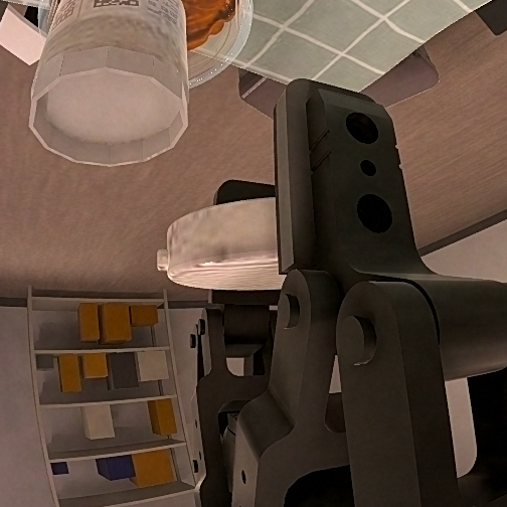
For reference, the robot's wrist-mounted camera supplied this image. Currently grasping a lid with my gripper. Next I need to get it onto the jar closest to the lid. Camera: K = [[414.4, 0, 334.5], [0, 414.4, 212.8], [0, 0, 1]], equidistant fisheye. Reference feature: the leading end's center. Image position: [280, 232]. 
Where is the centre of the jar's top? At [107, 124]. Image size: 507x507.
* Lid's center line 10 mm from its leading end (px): [283, 273]
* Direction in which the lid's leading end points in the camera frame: [-0.09, -0.96, 0.28]
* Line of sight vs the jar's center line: 55°
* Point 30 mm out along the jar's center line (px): [103, 221]
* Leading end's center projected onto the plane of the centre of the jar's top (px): [259, 99]
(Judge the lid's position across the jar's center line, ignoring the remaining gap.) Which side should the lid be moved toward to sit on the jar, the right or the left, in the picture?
left
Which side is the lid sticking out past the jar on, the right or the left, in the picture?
right
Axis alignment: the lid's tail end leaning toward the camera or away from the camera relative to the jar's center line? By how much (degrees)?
Away, 6°
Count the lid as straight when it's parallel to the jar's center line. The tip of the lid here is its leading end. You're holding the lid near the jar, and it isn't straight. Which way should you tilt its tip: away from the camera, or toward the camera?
away
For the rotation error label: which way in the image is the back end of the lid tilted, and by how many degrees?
Left, 5°
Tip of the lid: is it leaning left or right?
Right.
